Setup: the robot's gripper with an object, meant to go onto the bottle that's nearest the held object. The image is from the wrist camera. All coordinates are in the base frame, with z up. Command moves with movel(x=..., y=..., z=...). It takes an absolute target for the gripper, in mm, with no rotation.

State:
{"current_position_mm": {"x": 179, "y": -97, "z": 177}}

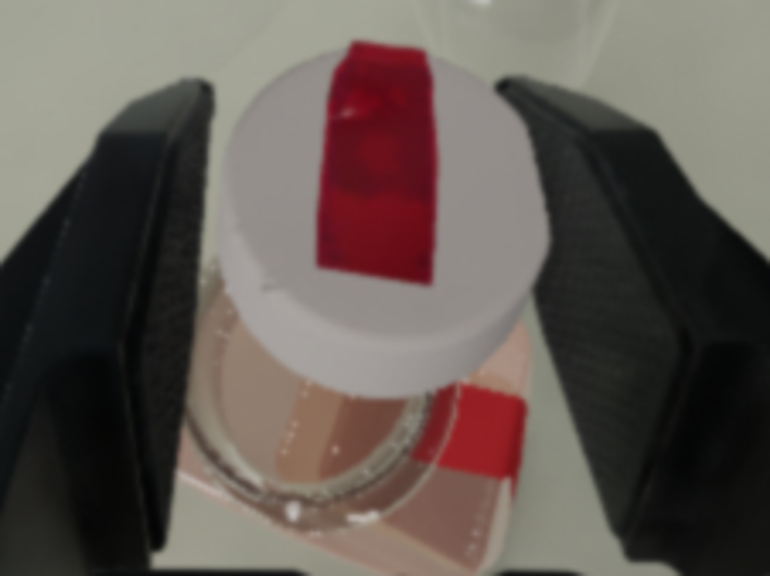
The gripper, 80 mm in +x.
movel(x=259, y=-97, z=177)
